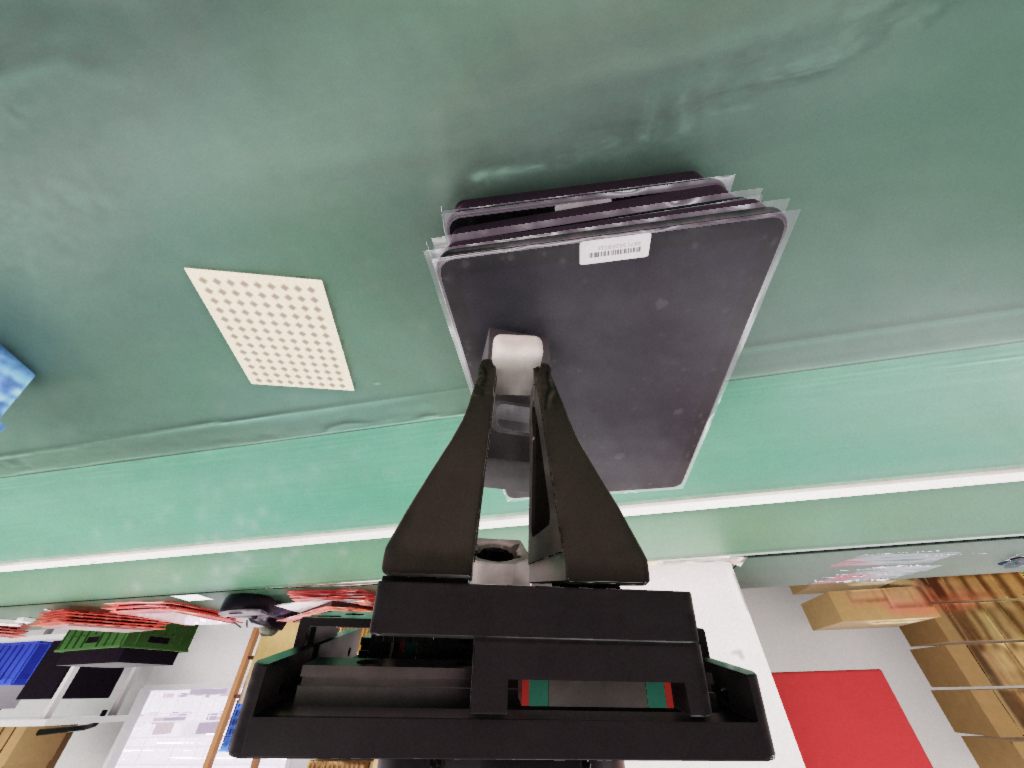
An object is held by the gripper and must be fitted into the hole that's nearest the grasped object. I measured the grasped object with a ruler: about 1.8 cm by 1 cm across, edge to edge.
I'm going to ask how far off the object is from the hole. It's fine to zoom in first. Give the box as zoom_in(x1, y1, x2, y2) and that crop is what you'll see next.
zoom_in(450, 320, 590, 460)
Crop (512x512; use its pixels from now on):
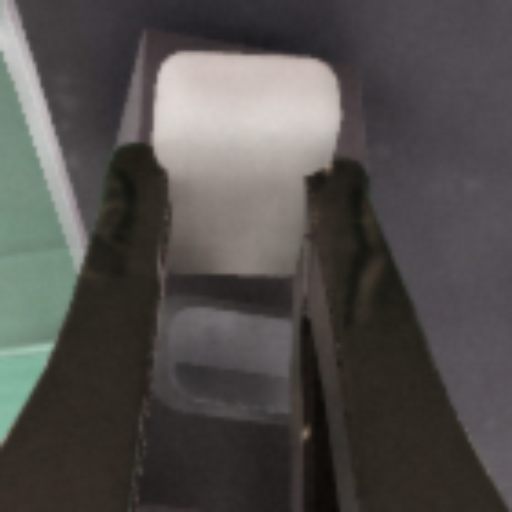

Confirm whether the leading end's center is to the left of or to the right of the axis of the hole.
left

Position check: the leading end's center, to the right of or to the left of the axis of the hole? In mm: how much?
left, 8.2 mm

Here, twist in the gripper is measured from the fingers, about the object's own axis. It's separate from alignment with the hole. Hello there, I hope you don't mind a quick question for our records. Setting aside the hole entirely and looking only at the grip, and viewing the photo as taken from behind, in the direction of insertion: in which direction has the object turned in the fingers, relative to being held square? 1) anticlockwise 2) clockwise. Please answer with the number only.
1

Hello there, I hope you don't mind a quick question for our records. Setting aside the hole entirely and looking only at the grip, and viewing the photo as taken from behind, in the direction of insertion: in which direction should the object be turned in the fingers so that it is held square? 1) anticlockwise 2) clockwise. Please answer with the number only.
2

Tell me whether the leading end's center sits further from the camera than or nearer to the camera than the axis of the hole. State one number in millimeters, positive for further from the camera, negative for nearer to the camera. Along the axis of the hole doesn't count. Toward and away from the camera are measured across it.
0.1

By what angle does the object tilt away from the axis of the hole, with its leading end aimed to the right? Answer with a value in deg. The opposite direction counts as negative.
8

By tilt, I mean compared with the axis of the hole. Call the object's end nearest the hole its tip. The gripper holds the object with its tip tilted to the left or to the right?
The tip is tilted to the right.

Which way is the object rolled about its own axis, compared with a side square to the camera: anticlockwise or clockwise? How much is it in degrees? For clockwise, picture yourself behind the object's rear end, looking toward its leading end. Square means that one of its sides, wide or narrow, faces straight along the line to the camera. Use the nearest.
anticlockwise, 8°
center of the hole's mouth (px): (258,361)
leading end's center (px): (226,250)
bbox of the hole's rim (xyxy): [168, 307, 345, 418]
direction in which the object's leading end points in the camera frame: [-0.10, 0.66, 0.75]
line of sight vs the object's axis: 41°
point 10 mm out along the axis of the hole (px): (280,312)
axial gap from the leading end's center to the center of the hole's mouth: 16.1 mm
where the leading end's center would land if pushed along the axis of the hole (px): (194,334)
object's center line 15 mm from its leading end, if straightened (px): (260,159)
